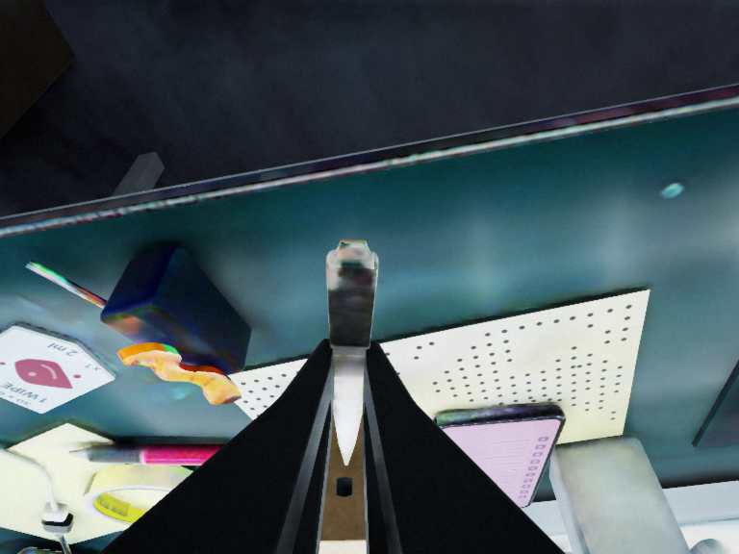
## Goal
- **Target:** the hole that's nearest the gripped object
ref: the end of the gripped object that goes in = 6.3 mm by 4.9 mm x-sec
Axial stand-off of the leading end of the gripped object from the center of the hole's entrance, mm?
12.2 mm
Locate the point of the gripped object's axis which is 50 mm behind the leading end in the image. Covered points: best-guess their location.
(348, 418)
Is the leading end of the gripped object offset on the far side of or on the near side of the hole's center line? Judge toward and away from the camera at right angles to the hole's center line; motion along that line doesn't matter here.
Far side
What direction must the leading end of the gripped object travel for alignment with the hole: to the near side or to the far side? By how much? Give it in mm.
Near side, 7.6 mm
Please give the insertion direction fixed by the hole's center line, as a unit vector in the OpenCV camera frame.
[-0.06, 0.71, 0.70]
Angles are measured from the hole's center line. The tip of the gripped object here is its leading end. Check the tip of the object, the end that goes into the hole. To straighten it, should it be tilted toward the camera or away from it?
Toward the camera
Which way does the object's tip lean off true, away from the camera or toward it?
Away
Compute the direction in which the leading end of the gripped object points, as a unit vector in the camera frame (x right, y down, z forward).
[-0.05, 0.59, 0.81]
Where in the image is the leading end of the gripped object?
(346, 457)
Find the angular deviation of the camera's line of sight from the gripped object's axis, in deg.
14°
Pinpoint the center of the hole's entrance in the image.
(344, 486)
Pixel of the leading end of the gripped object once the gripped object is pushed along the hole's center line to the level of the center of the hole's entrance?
(346, 469)
